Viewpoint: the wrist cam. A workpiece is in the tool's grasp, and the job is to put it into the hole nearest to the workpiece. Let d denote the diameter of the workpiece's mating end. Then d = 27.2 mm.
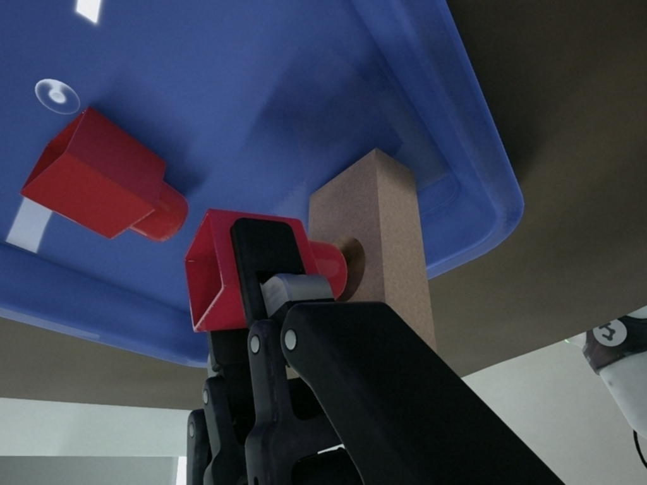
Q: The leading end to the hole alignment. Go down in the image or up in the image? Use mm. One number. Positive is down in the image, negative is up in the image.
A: -2
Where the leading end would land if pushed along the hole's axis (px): (339, 275)
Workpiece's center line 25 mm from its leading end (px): (282, 272)
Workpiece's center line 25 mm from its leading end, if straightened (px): (284, 256)
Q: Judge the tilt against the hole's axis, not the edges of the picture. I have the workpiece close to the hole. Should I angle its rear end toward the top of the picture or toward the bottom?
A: Top
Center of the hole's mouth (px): (339, 270)
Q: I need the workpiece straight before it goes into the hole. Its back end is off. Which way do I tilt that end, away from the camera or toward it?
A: Away from the camera.
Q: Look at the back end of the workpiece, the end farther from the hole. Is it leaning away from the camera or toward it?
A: Toward it
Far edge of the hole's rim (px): (320, 264)
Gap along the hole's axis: 4 mm
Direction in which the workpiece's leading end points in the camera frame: [0.80, 0.06, 0.60]
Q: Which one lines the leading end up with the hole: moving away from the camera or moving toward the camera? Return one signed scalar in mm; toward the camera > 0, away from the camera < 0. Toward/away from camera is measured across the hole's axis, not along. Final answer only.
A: -1
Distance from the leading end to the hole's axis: 2 mm
